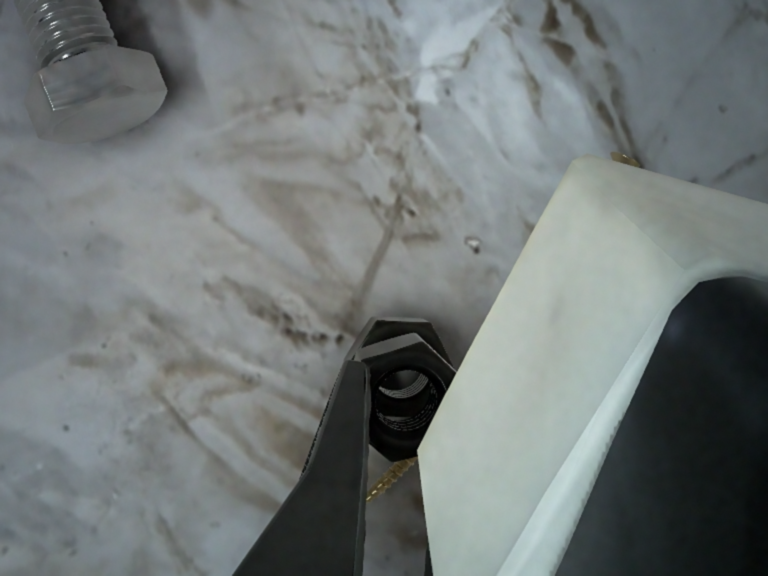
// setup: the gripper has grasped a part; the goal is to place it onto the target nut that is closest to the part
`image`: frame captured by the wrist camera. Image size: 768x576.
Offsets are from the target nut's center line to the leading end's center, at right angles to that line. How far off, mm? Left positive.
2 mm
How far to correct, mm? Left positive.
-2 mm
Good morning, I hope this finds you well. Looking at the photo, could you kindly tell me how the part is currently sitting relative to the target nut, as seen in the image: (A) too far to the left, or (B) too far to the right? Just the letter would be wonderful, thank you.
A
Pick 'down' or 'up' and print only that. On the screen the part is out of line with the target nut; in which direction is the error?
down
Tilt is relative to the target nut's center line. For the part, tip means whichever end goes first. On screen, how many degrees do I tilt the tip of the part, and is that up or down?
4°, down
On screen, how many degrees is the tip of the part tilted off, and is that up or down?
4°, up
